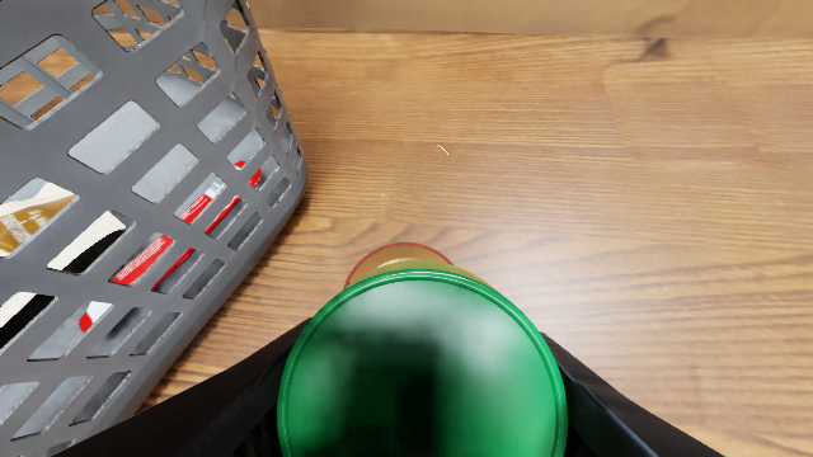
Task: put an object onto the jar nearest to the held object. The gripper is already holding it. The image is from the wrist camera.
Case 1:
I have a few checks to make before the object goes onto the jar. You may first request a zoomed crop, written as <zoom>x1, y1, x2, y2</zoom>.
<zoom>270, 117, 610, 457</zoom>
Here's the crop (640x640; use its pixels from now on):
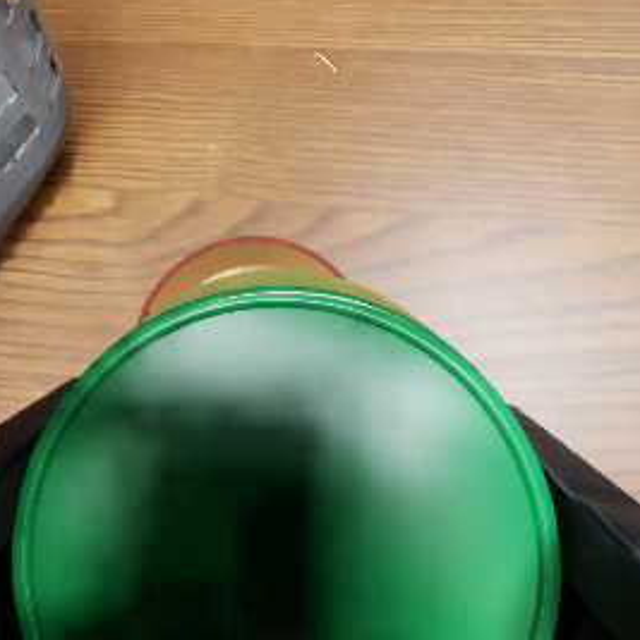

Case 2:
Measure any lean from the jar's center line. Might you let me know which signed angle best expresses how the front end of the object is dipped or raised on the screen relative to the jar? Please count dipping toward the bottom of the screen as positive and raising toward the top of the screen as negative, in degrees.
-23°

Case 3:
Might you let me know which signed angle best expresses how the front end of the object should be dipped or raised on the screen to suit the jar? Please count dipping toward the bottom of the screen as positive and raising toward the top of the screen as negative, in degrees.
+23°

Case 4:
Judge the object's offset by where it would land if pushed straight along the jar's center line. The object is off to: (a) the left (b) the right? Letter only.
b

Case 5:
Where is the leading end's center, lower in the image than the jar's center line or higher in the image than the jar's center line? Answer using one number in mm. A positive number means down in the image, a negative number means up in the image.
28

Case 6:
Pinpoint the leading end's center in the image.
(280, 482)

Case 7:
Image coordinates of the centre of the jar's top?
(251, 348)

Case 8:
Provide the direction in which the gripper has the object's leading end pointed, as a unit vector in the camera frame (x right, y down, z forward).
[0.04, 0.03, 1.00]

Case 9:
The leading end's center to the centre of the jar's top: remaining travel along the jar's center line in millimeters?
Hard to tell from nearly end-on: about 26 to 40 mm. A side view would settle it.

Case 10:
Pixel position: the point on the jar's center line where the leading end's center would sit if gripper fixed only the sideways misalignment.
(236, 310)

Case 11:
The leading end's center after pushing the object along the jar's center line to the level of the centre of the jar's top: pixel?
(283, 475)

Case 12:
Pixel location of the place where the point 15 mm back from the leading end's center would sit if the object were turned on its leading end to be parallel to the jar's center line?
(277, 487)
